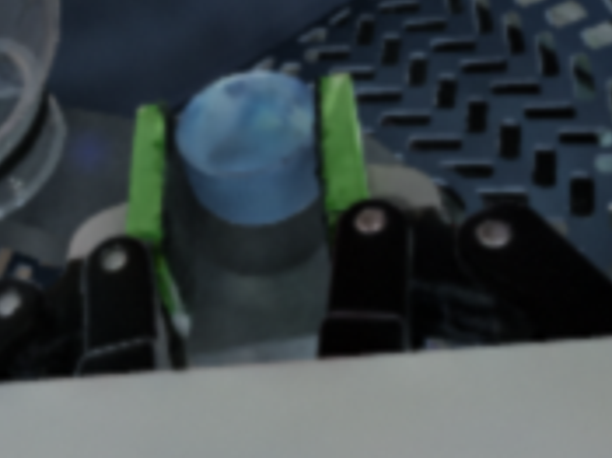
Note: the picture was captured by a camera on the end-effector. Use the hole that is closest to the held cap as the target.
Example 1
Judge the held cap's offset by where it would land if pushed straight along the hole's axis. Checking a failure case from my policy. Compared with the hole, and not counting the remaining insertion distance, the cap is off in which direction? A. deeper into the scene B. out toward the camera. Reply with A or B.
B
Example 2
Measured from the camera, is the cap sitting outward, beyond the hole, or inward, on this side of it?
Inward
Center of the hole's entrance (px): [262, 212]
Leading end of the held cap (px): [262, 173]
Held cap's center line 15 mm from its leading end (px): [249, 125]
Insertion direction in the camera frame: [0.22, 0.72, 0.66]
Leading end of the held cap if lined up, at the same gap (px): [245, 154]
